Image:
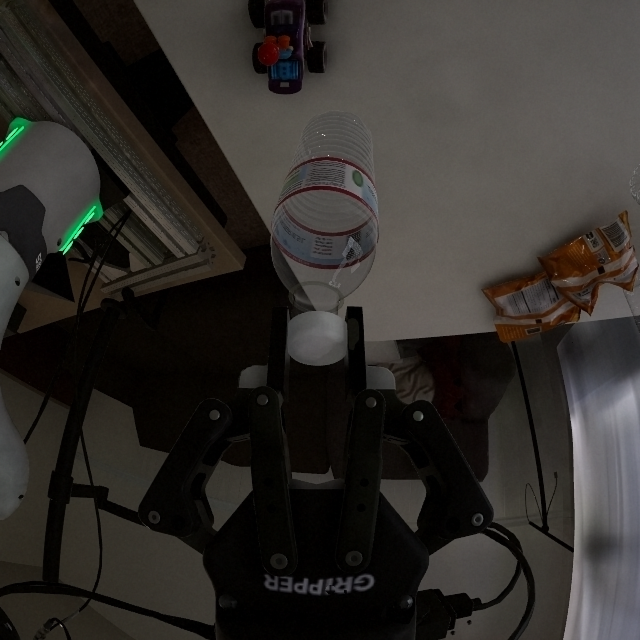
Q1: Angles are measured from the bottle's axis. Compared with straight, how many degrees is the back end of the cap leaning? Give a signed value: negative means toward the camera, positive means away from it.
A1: -6.7°

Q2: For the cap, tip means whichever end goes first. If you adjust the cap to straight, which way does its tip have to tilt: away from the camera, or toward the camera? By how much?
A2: Toward the camera, 6.7 degrees

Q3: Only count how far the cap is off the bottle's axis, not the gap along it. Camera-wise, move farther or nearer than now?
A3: Farther

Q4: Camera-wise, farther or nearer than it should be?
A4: Nearer

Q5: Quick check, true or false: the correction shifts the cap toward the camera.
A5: False

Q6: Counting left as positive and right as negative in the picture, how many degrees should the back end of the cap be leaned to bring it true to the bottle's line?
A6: 4.5°

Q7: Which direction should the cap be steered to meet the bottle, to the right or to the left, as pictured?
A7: It should be steered to the left.

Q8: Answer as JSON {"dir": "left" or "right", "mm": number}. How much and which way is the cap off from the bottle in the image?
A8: {"dir": "right", "mm": 2.5}

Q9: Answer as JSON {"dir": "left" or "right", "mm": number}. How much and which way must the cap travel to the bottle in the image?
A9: {"dir": "left", "mm": 2.5}
